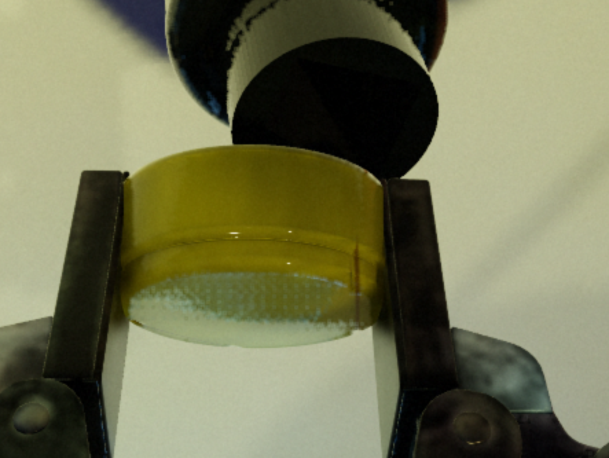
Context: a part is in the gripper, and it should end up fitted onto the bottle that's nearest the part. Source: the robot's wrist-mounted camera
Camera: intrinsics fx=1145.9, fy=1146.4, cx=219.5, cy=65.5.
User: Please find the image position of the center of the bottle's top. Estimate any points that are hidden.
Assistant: (335, 124)
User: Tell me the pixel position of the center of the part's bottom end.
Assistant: (252, 201)
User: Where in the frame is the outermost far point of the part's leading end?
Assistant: (277, 247)
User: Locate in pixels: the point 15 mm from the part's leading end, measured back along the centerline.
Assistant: (251, 298)
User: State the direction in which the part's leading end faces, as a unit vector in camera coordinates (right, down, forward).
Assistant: [0.02, -0.87, 0.49]
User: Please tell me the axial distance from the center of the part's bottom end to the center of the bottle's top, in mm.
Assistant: 10.4 mm
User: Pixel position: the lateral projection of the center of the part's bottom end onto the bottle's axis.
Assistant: (346, 166)
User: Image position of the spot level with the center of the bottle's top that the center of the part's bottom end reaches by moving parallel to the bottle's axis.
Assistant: (244, 157)
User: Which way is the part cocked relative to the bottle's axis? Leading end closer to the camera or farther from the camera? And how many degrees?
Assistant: Closer, 24.7 deg
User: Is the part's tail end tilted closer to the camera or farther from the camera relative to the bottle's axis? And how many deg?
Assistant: Farther, 24.7 deg
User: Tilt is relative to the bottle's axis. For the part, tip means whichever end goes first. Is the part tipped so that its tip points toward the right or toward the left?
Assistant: Its tip points toward the right.
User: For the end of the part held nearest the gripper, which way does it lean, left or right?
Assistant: left
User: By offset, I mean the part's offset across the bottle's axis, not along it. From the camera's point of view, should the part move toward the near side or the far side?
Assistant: Toward the near side.
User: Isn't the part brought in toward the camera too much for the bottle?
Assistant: No
